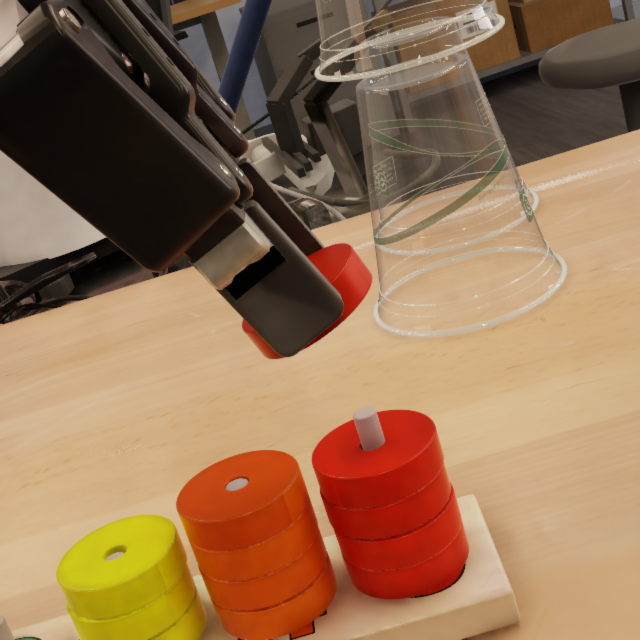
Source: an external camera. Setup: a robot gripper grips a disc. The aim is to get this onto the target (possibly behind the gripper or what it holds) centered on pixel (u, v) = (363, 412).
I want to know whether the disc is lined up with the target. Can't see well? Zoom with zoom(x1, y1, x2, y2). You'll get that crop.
zoom(210, 210, 480, 480)
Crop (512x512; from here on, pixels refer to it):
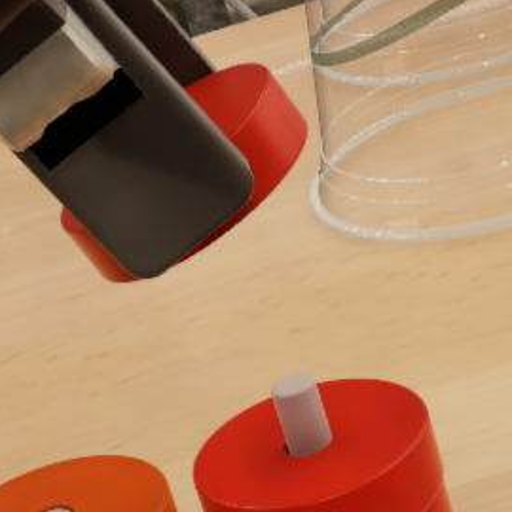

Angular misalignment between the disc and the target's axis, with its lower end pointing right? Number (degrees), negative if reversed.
19

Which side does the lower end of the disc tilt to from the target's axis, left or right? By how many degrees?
right, 19 degrees

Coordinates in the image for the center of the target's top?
(291, 383)

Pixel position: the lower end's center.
(204, 198)

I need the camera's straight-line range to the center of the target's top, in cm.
33.1 cm

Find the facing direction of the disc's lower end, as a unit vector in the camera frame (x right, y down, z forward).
[0.58, 0.75, 0.31]

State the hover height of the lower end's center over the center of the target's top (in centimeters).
3.21 cm

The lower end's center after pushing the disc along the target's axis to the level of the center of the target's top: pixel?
(265, 390)

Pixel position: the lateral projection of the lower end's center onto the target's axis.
(231, 190)

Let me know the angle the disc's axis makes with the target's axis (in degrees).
19 degrees
